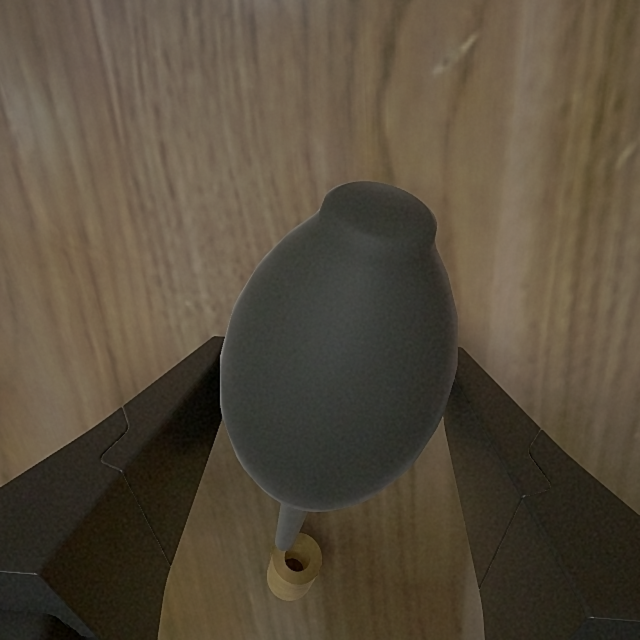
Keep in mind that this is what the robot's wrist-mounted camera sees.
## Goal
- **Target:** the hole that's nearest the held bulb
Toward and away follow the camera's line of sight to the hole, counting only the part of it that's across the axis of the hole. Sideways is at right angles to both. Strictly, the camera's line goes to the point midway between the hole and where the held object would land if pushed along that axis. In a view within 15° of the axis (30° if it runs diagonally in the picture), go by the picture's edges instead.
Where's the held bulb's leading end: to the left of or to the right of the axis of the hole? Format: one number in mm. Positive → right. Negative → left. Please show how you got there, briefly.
Leading end at [284, 543], hole at [297, 557]
Gap along the axis ≈ 11.7 mm
Pushed straight in, it lands at [280, 552]
Its miss has a component of 17.4 px left
Scale that way ≈ 2.77 px/mm
Offset = 17.4 / 2.77 = 6.3 mm
Answer: -6.3

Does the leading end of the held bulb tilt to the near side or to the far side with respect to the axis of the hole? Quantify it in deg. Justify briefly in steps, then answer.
Leading end at [284, 543]
50 mm back along its center line: [306, 463]
If it were straight, that would be at [303, 487]
The difference has a component of 24.3 px to the far side
At about 3.38 px/mm, that's 24.3 / 3.38 = 7.2 mm
Its tail end leans asin(7.2 / 50) = 8° that way, so its leading end points to the near side
Answer: 8° to the near side
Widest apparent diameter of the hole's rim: 28 px
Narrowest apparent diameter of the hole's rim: 26 px
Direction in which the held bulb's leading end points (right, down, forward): [-0.17, 0.73, 0.66]
